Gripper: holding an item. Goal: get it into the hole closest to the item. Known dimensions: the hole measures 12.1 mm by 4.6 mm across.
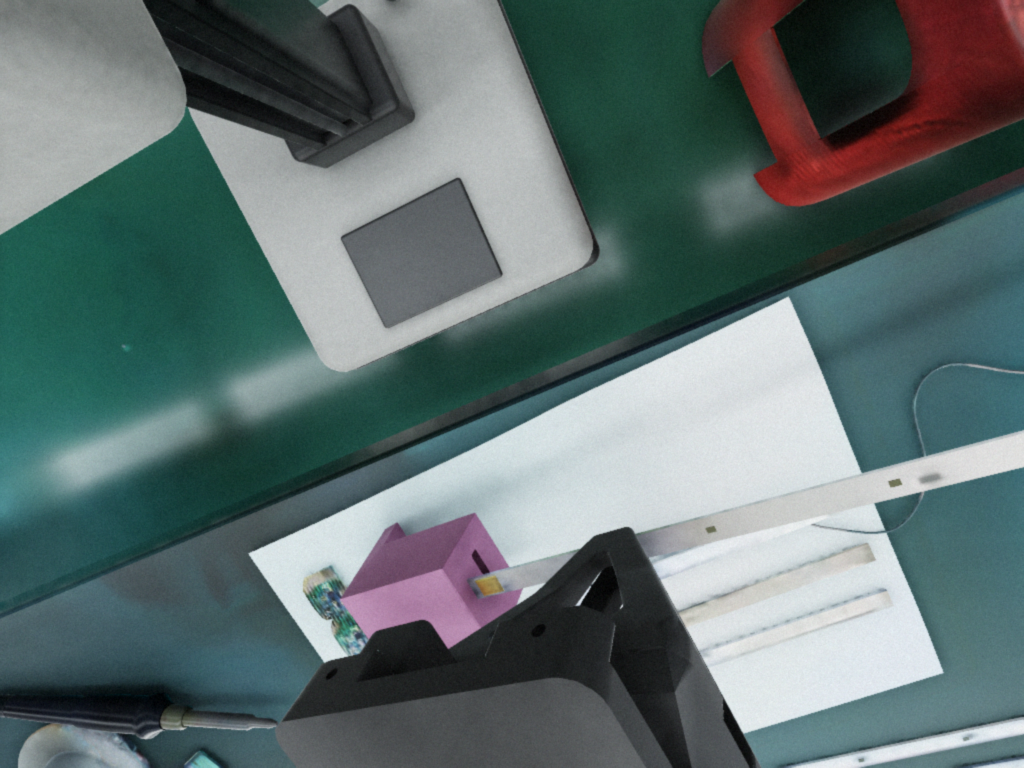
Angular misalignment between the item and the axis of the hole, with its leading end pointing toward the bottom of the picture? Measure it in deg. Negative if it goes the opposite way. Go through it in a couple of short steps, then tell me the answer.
Leading end at (473, 588)
50 mm back along its center line: (587, 559)
If it were straight, that would be at (587, 557)
The difference has a component of 1.8 px toward the bottom of the picture
At about 3.08 px/mm, that's 1.8 / 3.08 = 0.6 mm
Its rear end leans asin(0.6 / 50) = 1° that way, so its leading end points toward the top of the picture
Answer: -1

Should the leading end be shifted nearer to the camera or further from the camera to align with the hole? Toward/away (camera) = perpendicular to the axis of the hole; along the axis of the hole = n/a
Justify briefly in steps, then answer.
Leading end at (473, 588), hole at (480, 564)
Gap along the axis ≈ 0.5 mm
Pushed straight in, it lands at (472, 589)
Its miss has a component of 14.0 px nearer to the camera
Scale that way ≈ 1.49 px/mm
Offset = 14.0 / 1.49 = 9.4 mm
Answer: Further

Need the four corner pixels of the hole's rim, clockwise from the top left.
(475, 548), (490, 571), (486, 579), (471, 556)

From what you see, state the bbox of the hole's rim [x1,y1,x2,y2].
[471, 548, 490, 579]

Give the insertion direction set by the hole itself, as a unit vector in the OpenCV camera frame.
[-0.82, 0.38, 0.43]

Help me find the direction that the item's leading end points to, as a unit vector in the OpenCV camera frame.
[-0.82, 0.37, 0.44]

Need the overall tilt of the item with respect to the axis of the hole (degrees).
1
